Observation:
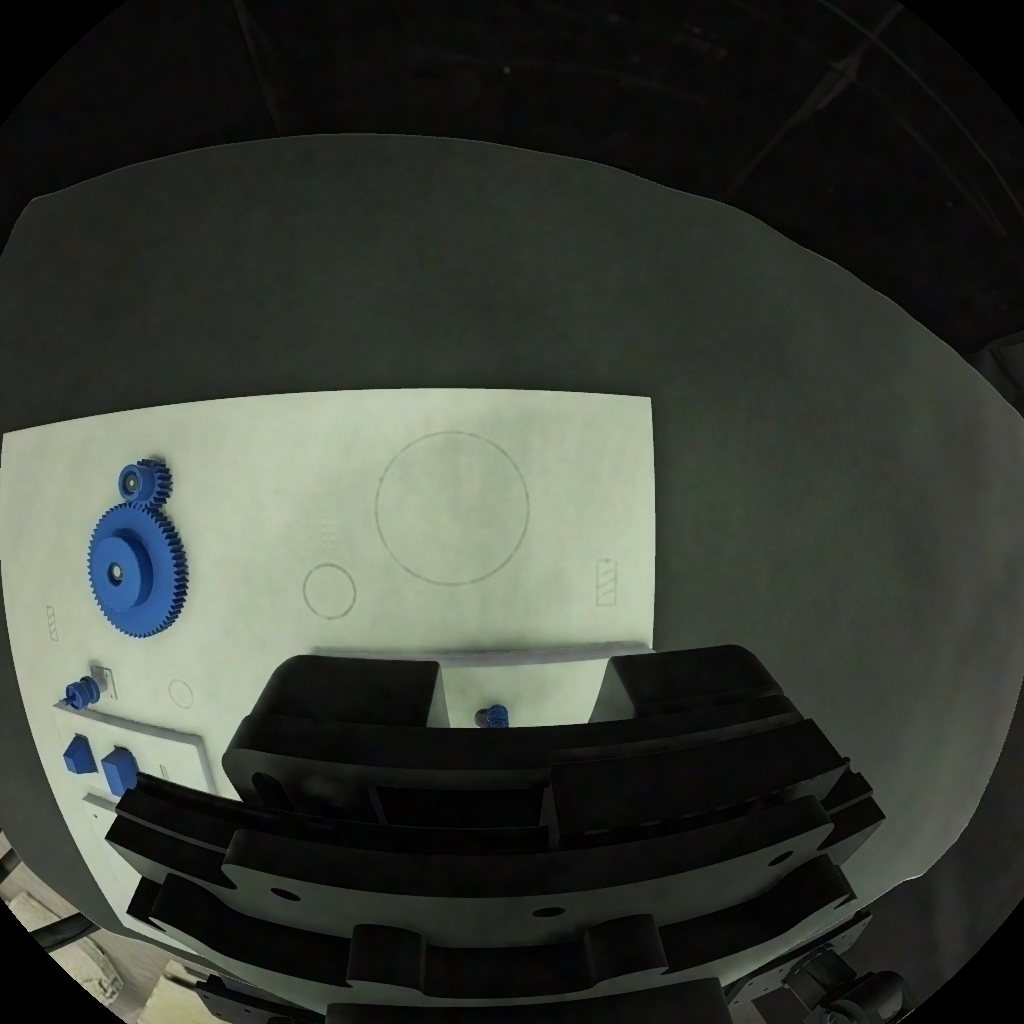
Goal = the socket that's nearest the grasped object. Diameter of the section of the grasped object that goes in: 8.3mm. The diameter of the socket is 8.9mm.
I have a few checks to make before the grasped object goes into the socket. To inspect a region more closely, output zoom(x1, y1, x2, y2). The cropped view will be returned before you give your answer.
zoom(450, 660, 550, 760)
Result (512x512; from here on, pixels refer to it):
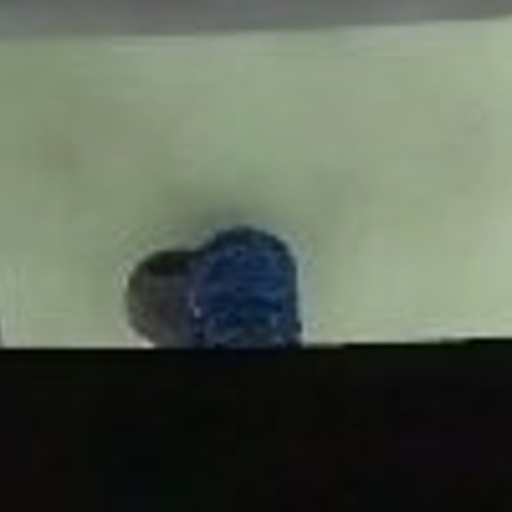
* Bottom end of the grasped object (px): (241, 268)
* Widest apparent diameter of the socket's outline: 114 px
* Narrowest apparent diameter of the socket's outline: 99 px
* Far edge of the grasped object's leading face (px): (251, 312)
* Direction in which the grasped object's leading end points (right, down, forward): [-0.05, -0.09, 0.99]
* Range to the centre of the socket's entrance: 18.4 cm
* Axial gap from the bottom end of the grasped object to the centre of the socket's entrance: 2 mm
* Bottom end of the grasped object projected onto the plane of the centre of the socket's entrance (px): (240, 260)
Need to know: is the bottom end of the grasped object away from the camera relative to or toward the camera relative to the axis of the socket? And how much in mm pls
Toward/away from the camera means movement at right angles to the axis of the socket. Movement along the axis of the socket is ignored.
Toward, 3 mm
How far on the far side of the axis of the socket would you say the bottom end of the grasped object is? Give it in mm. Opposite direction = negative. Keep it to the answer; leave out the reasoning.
-3
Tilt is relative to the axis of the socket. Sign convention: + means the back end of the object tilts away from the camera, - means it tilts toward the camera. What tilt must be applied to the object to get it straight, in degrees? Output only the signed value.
-5
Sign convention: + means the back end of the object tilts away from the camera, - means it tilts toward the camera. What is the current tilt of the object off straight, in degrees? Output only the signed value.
+5
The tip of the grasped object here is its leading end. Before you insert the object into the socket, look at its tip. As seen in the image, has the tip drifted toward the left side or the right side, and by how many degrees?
The right side, 5 degrees
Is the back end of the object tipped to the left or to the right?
left
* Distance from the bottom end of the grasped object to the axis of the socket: 6 mm
